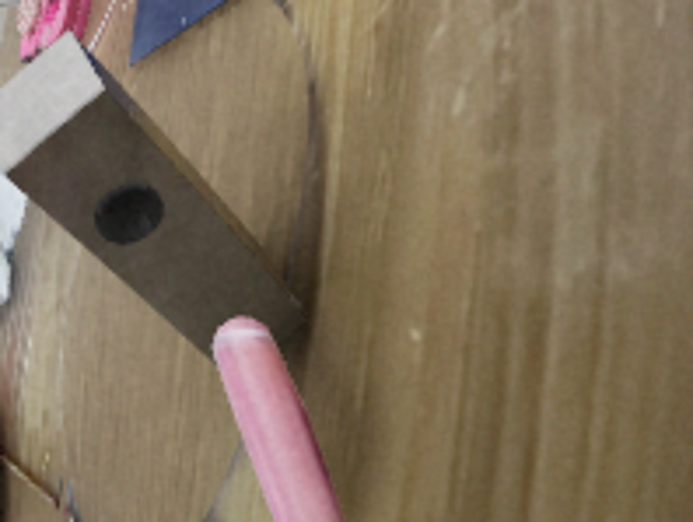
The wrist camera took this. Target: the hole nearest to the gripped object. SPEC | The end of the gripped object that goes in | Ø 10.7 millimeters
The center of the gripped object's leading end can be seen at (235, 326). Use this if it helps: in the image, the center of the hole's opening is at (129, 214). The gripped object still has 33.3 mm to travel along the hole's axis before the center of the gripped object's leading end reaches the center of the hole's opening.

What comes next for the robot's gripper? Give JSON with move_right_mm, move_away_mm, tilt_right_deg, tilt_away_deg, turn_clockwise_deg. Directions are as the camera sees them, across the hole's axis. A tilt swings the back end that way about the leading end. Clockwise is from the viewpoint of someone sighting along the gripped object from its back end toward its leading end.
{"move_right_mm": -7.8, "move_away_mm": -8.9, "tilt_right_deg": 6, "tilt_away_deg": -8, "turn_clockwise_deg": 0}

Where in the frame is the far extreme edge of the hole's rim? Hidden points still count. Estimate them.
(142, 239)

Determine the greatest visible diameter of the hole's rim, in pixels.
72 px

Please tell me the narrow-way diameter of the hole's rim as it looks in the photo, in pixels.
58 px

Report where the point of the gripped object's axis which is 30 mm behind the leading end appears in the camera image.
(289, 469)

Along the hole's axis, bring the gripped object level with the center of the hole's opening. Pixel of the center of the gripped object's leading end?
(180, 227)

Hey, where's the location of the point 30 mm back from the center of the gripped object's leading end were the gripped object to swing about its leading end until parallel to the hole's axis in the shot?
(302, 449)

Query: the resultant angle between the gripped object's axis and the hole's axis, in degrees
10°
